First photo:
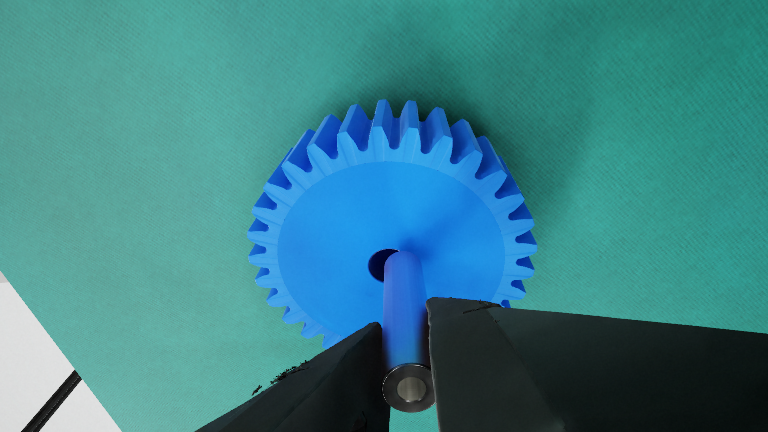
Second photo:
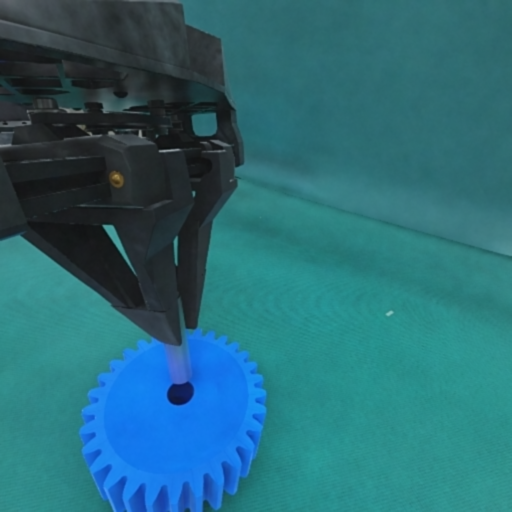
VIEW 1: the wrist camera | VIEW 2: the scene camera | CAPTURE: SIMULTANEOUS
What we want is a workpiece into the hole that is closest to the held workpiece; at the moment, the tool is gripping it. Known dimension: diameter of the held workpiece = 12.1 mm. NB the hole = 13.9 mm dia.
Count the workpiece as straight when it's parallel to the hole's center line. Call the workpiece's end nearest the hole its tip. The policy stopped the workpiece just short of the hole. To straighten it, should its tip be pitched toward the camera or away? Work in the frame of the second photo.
Its tip should be pitched away from the camera.

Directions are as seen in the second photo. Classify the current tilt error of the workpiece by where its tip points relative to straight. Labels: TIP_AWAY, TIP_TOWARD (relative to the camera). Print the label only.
TIP_TOWARD

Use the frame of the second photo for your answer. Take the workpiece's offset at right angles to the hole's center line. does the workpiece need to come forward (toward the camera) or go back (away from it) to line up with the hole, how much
forward, 6 mm

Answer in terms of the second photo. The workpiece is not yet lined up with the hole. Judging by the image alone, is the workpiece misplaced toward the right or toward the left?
Toward the right

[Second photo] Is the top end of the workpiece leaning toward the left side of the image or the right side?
Left side

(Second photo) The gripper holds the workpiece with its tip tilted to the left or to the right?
The tip is tilted to the right.
